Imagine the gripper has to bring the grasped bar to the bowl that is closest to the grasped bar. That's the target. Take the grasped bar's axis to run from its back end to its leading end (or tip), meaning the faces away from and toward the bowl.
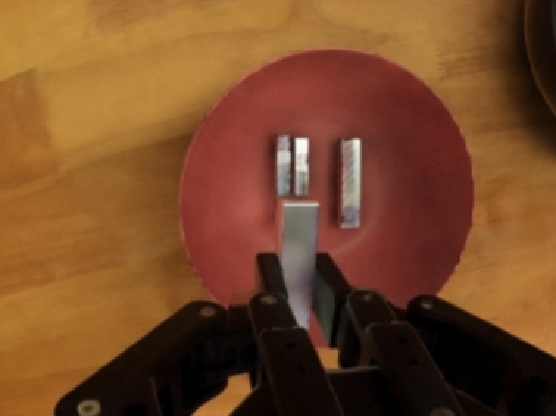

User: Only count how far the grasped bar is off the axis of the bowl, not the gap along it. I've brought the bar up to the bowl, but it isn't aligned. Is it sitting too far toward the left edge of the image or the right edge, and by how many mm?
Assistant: The left edge, 34.9 mm
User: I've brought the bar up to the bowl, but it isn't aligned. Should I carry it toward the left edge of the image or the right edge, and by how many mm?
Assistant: The right edge, 34.9 mm
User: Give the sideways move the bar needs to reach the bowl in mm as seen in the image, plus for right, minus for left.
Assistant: +34.9 mm
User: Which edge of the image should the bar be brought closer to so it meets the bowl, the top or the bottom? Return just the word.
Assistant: top
